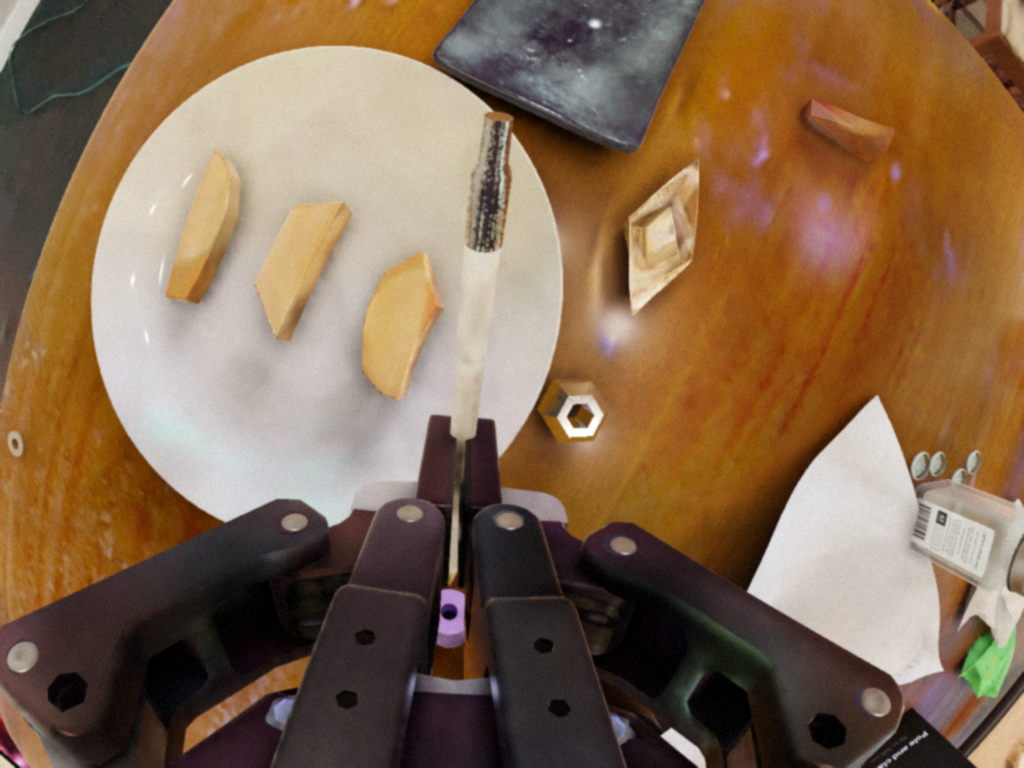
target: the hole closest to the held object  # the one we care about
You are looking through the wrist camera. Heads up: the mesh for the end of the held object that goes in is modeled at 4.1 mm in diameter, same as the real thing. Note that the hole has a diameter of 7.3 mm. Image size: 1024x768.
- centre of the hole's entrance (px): (449, 611)
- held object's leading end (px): (449, 584)
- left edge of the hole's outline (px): (440, 611)
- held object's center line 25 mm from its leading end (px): (451, 561)
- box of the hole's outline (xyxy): [440, 603, 457, 619]
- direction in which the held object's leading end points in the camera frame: [-0.13, 0.66, 0.74]

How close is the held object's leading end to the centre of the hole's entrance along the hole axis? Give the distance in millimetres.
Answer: Unclear from nearly end-on: probably 15 to 39 mm. A side view would help.
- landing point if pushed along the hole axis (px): (449, 596)
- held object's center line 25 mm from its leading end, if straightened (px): (449, 566)

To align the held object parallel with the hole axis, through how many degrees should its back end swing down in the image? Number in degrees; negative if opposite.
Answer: 4

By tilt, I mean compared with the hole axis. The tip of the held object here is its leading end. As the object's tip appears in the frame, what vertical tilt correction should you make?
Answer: Tip tilted up

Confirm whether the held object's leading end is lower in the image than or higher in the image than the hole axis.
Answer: higher
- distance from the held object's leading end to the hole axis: 6.8 mm
